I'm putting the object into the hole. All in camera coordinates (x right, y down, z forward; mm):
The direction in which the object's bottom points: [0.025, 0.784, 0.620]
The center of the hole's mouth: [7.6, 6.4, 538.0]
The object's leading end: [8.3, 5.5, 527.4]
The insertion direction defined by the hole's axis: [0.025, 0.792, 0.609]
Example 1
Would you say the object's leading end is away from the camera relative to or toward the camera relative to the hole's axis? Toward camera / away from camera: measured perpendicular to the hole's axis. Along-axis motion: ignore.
Toward
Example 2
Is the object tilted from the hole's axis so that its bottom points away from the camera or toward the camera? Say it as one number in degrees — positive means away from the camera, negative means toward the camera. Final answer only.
1
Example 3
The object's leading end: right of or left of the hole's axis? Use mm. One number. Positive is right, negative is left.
0.9
